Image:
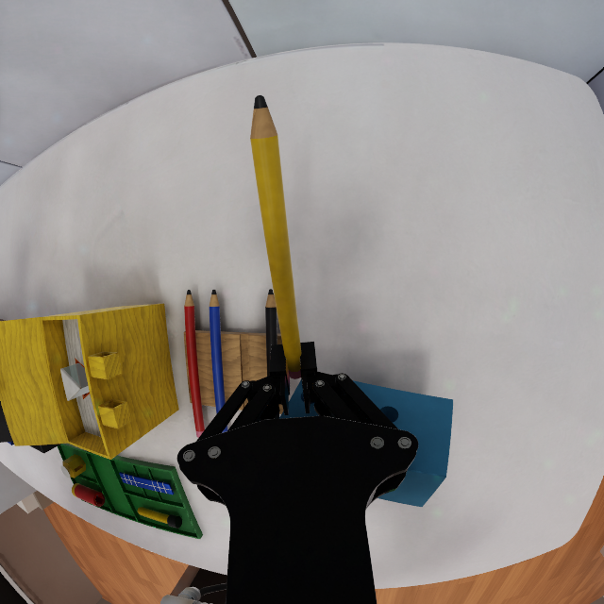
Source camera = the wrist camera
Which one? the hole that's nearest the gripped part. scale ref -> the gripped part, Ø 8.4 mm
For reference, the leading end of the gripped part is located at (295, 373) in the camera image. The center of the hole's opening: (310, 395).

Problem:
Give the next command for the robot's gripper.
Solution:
Tilt the gripped part's rear end 8 degrees away from the camera, pivoting on its leading end. Shift the gripped part 6.7 mm right and 3.5 mm away from the camera. Then slide it straight in.
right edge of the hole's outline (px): (320, 394)
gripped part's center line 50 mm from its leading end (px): (285, 303)
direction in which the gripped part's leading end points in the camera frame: [0.07, 0.75, 0.65]

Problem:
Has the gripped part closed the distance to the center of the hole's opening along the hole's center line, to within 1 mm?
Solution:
no
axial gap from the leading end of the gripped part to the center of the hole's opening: 25.2 mm
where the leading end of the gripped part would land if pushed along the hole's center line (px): (299, 401)
